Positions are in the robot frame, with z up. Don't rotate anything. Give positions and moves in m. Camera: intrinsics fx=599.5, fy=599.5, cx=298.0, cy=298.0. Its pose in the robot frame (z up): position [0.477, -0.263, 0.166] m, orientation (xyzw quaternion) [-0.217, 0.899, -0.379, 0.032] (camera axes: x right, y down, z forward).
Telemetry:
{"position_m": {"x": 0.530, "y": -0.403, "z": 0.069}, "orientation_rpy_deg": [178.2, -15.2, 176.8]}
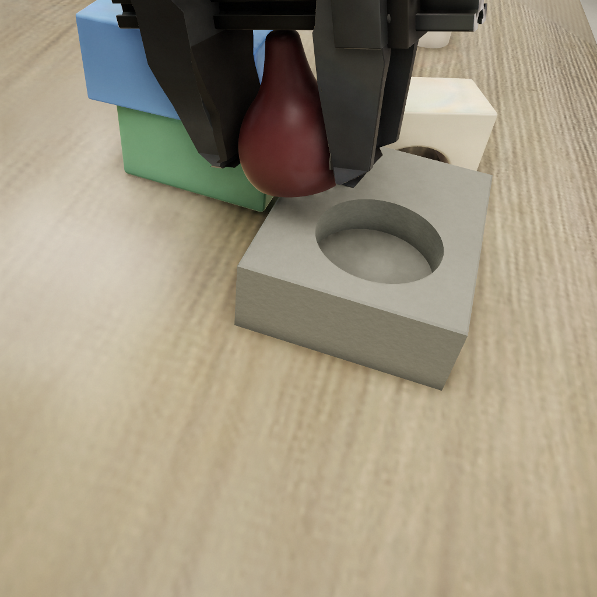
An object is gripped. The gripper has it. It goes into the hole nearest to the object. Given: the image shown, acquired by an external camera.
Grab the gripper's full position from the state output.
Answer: {"x": 0.530, "y": -0.403, "z": 0.069}
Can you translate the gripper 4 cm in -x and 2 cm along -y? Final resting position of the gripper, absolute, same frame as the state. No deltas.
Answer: {"x": 0.490, "y": -0.423, "z": 0.069}
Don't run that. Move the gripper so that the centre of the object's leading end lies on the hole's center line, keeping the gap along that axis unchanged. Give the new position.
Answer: {"x": 0.502, "y": -0.403, "z": 0.069}
